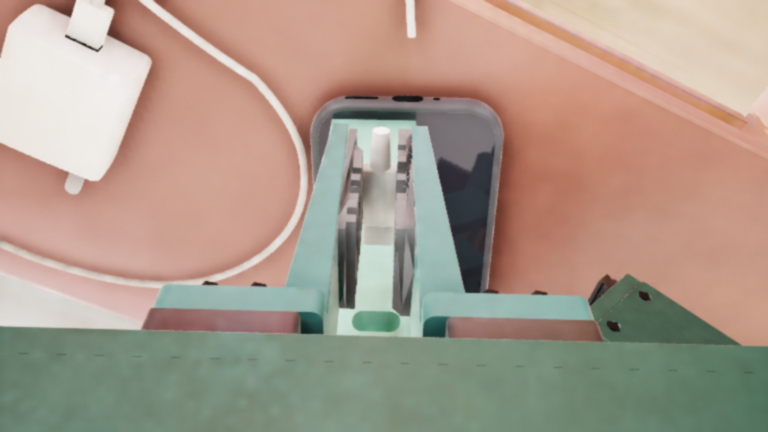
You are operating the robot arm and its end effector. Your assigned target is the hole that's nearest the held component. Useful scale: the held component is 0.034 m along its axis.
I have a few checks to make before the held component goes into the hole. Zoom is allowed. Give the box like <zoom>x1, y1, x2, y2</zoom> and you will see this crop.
<zoom>240, 110, 520, 390</zoom>
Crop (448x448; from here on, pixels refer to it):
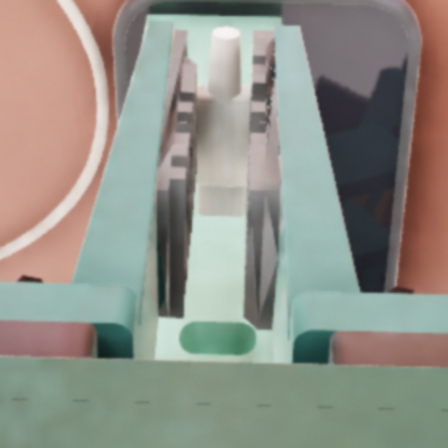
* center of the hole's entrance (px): (217, 337)
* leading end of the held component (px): (220, 213)
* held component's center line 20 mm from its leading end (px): (223, 111)
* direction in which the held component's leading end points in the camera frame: [-0.03, 0.85, 0.53]
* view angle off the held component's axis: 56 deg
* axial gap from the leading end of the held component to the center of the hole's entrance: 21.1 mm
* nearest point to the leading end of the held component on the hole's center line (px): (218, 244)
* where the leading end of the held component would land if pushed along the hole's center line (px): (220, 305)
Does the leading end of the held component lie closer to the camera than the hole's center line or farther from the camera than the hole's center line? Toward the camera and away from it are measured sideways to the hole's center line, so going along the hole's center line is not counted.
farther
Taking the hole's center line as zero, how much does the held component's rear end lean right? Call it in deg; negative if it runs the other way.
+1
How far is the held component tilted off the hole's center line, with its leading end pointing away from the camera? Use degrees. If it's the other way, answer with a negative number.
-3
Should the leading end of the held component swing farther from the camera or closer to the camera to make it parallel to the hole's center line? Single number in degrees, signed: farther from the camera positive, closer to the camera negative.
+3
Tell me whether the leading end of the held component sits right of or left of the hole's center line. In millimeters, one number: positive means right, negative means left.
+0.4
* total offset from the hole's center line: 8.5 mm
